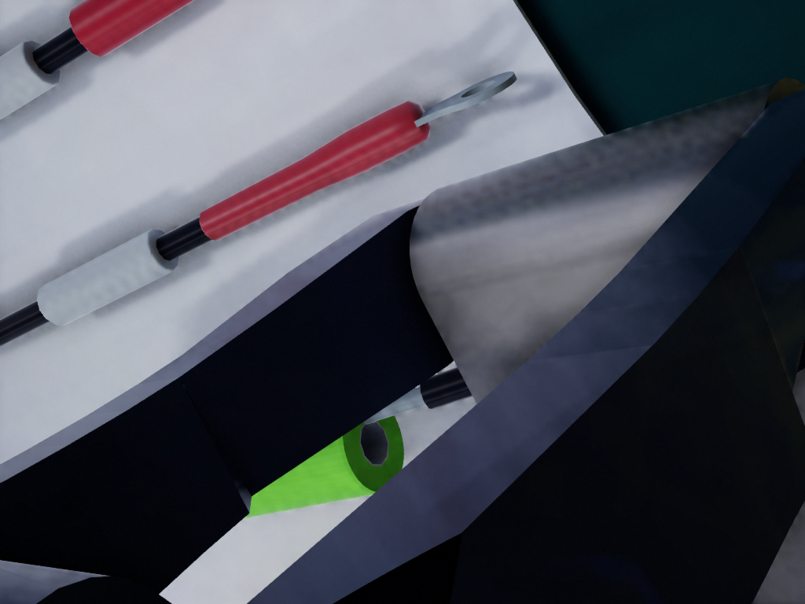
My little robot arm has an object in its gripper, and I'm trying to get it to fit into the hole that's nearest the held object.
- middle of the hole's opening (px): x=374, y=442
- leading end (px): x=363, y=415
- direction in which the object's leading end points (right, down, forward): [-0.86, 0.33, 0.39]
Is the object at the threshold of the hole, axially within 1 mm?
yes
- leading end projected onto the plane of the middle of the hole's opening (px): x=360, y=416
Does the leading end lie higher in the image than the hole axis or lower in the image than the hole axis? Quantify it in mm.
4 mm higher
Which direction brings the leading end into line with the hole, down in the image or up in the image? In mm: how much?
4 mm down
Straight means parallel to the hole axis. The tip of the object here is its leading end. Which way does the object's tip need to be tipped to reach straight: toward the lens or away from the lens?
Away from the lens, by 9°.
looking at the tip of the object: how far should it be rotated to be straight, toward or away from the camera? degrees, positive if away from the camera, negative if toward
+9°
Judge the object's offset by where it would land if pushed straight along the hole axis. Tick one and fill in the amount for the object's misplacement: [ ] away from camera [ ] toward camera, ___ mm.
Toward camera, 2 mm
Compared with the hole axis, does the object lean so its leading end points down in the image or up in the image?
down
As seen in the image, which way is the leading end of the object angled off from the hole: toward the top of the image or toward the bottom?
bottom
